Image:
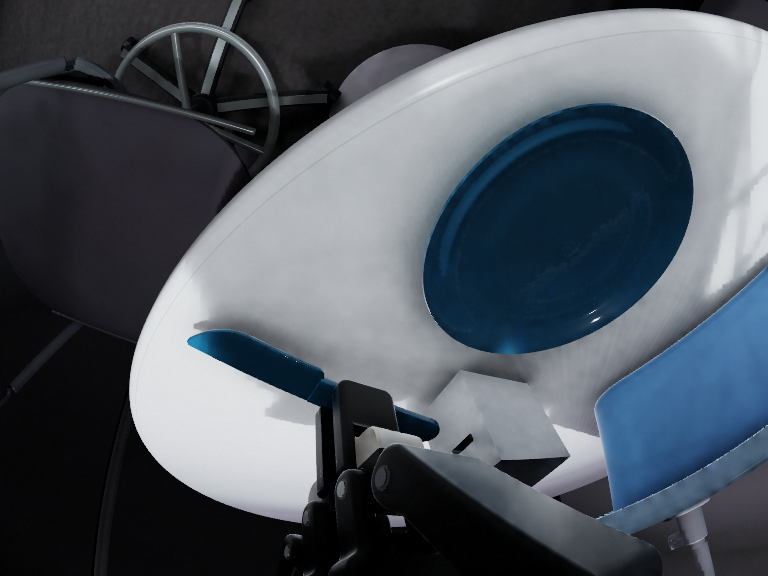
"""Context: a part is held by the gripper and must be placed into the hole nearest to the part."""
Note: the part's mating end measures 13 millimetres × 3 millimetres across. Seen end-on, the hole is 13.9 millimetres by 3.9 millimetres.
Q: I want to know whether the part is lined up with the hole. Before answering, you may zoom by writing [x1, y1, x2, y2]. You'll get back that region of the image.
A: [350, 360, 470, 480]
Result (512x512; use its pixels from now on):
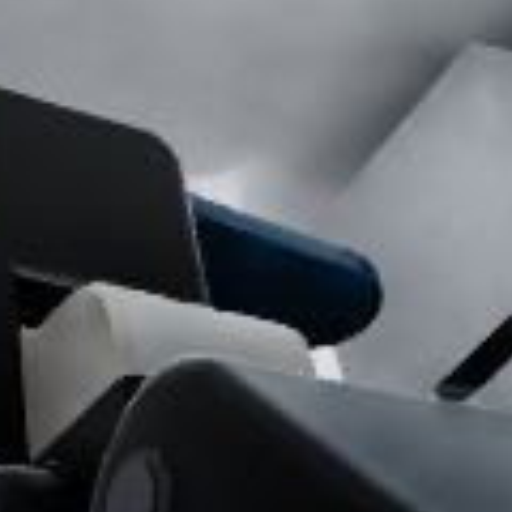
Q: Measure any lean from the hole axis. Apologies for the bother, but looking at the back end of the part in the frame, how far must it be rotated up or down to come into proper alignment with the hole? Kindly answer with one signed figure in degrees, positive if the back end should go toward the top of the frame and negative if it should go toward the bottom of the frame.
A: -11°
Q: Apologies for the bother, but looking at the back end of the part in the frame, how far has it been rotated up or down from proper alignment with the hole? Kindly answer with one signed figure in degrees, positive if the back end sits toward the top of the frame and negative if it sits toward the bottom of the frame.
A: +11°
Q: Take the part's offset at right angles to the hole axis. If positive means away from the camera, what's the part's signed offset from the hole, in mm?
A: +6.1 mm
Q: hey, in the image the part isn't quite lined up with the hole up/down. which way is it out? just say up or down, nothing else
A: up
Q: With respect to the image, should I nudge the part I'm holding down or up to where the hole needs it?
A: down
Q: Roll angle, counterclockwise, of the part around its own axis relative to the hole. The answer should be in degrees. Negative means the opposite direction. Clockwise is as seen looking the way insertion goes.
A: 2
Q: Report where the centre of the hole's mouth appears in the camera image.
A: [480, 366]
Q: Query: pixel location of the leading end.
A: [368, 317]
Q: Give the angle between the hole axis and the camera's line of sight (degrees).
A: 48
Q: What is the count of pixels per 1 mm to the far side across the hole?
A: 6.7
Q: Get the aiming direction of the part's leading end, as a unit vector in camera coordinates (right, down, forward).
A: [0.85, 0.45, 0.28]
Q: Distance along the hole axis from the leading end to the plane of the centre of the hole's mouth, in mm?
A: 9.8 mm
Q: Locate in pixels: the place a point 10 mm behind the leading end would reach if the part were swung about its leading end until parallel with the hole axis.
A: [284, 309]
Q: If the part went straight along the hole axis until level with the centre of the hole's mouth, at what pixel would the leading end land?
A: [444, 323]
